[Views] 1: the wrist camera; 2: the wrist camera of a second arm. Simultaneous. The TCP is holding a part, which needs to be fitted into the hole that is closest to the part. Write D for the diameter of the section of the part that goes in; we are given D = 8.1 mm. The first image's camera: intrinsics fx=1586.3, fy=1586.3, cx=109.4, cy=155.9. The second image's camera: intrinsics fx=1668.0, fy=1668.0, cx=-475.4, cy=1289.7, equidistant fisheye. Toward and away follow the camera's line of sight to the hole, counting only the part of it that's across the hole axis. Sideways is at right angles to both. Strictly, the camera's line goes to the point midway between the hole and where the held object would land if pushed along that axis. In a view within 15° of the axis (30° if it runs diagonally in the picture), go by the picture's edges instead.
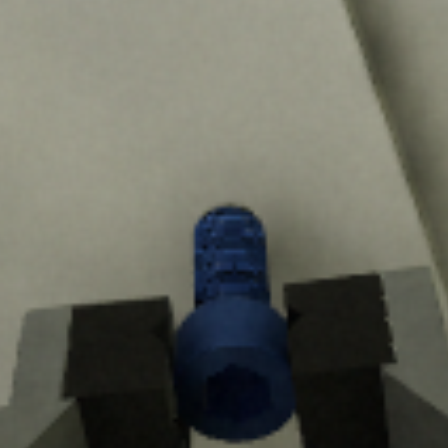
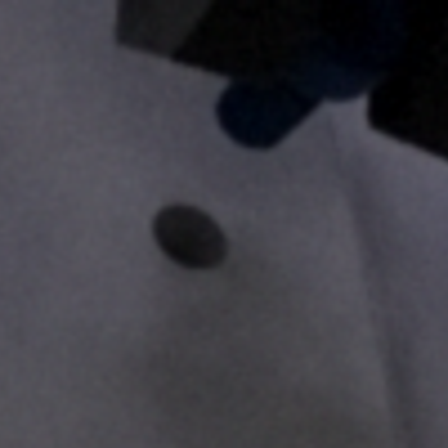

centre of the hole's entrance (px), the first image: (229, 239)
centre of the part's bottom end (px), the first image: (229, 233)
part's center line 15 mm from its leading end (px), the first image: (232, 314)
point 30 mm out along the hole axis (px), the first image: (233, 340)
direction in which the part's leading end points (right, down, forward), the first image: [0.04, -0.52, 0.85]
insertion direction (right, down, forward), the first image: [0.06, -0.31, 0.95]
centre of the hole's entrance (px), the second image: (190, 236)
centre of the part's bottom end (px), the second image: (251, 117)
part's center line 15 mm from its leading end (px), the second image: (300, 65)
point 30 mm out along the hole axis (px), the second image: (292, 94)
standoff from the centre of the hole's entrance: 16.5 mm
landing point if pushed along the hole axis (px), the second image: (199, 192)
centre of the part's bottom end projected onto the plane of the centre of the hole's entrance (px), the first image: (227, 186)
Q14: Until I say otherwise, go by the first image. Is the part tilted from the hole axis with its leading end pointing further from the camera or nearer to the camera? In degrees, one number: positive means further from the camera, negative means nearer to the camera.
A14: -14
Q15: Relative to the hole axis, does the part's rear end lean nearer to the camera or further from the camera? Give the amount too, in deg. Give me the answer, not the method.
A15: 14° further
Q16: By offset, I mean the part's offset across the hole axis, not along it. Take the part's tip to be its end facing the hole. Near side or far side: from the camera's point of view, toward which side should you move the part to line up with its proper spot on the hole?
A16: Far side
